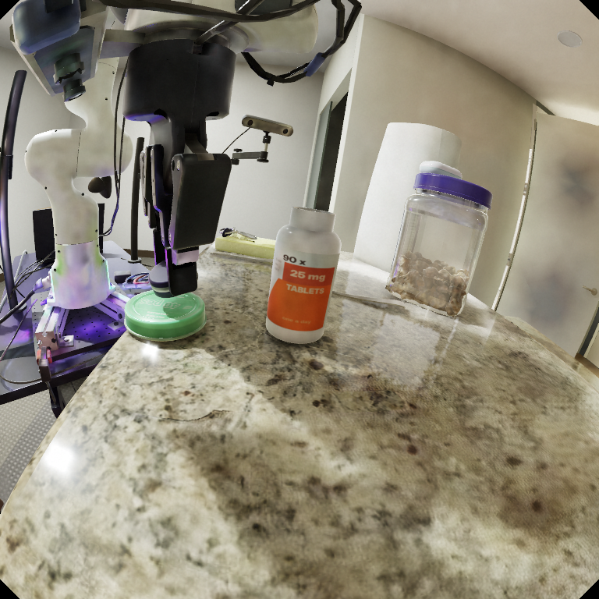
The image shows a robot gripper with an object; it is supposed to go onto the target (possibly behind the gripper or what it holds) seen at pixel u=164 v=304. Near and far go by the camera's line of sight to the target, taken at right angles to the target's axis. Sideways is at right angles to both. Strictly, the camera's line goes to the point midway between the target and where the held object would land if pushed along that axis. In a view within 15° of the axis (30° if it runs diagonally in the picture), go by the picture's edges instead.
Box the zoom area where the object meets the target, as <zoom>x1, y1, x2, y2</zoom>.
<zoom>90, 200, 290, 400</zoom>
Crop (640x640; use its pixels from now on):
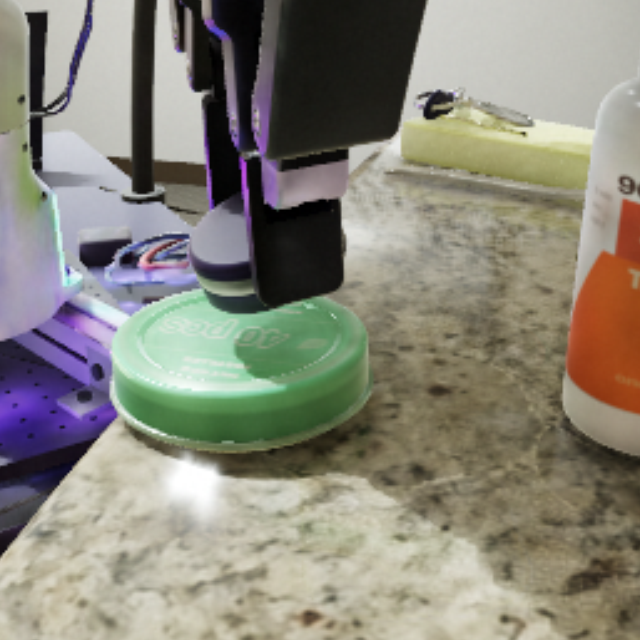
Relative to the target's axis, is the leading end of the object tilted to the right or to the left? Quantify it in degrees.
19° right
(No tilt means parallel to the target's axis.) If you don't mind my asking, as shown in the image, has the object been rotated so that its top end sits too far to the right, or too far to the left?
Its top end sits 19° too far to the left.
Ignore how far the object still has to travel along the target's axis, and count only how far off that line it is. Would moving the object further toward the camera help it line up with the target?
Yes
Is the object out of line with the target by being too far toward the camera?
No
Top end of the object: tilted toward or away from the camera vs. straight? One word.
toward
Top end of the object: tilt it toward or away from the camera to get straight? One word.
away
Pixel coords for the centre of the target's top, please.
(239,335)
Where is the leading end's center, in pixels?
(275,265)
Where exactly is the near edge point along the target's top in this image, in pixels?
(239,399)
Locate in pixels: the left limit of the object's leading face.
(205,289)
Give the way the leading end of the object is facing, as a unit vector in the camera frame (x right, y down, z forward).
[0.08, 0.76, 0.64]
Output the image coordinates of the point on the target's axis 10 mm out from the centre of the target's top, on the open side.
(237,299)
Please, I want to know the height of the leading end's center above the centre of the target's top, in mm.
18.0
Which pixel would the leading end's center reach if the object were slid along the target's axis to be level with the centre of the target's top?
(276,329)
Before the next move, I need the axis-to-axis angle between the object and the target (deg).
22
